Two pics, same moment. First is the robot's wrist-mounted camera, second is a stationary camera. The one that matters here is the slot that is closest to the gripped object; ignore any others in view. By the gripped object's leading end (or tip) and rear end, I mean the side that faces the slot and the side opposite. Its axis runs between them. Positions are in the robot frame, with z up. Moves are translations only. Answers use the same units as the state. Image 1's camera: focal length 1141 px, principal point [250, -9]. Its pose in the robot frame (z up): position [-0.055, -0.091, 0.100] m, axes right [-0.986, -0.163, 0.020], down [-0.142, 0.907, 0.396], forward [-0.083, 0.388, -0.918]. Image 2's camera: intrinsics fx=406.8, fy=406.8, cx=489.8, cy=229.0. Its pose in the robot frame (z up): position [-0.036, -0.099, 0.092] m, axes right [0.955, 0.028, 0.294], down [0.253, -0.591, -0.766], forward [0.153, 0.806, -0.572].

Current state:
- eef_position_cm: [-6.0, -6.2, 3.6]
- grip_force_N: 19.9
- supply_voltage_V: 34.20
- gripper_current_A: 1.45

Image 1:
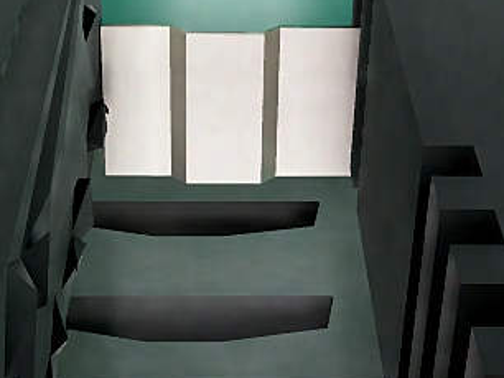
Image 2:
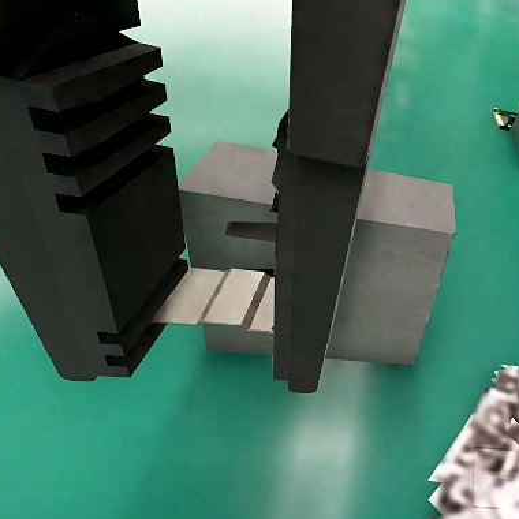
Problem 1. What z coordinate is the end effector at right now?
3.6
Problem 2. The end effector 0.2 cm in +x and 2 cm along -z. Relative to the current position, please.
[0.2, 0.0, -2.0]
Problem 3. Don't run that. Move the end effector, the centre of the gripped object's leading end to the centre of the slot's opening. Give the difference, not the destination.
[0.1, 1.2, -0.1]
